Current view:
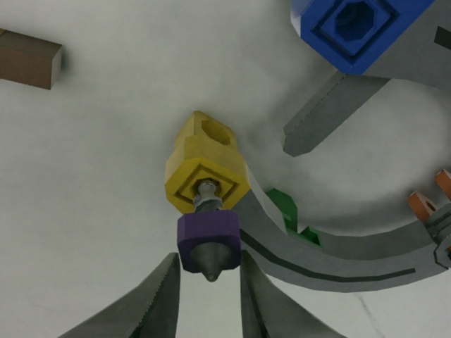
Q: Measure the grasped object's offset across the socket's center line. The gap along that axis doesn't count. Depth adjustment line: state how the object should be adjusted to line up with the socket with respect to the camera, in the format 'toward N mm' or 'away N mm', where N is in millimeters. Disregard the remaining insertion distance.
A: away 4 mm

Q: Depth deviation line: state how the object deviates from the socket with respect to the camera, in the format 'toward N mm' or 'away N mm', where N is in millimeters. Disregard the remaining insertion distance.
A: toward 4 mm

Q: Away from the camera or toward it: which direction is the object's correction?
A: Away from the camera.

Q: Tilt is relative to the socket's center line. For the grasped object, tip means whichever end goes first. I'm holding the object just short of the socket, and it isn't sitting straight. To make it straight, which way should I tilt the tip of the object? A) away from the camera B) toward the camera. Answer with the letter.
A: A

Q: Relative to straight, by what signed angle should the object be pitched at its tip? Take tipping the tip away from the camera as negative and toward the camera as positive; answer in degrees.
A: -4°
